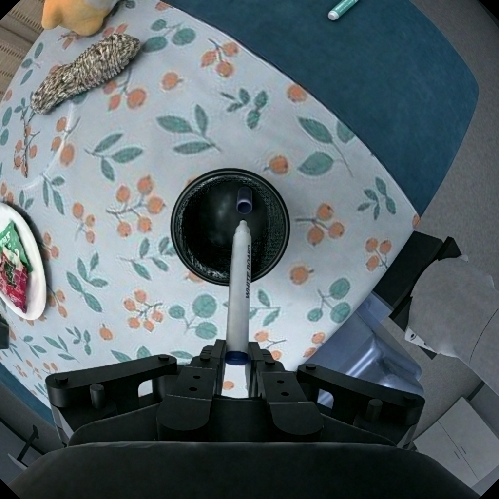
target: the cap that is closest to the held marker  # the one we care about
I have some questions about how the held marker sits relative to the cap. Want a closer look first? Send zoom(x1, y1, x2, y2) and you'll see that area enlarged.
zoom(210, 170, 310, 270)
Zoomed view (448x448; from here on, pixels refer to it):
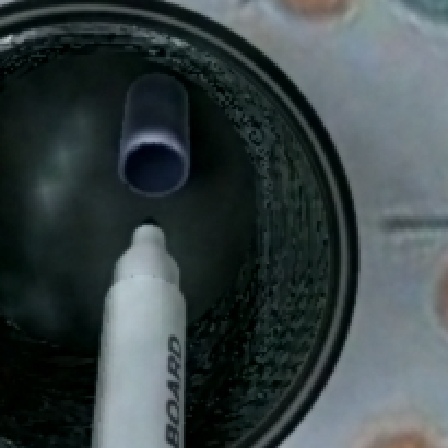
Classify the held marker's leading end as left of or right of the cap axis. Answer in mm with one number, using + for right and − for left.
-0.3
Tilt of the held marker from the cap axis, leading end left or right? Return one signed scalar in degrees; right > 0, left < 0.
0
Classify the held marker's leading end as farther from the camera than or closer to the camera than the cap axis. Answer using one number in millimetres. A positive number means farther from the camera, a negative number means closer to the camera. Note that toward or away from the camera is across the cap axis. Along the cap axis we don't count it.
-1.8
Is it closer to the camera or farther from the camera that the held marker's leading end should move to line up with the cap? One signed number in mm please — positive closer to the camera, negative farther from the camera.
-1.8
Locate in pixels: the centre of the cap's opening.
(153,169)
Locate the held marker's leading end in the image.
(149,219)
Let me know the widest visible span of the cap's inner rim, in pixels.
60 px
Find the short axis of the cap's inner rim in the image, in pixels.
48 px
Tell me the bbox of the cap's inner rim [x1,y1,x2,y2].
[123, 145, 183, 193]
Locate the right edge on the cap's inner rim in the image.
(184,171)
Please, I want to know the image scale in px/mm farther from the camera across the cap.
3.6
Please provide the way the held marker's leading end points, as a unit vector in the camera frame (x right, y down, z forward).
[0.02, -0.72, 0.69]
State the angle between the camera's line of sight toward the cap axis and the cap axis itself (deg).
37°
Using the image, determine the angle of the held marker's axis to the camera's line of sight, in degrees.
39°
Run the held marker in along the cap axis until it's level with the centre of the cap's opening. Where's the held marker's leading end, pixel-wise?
(152,163)
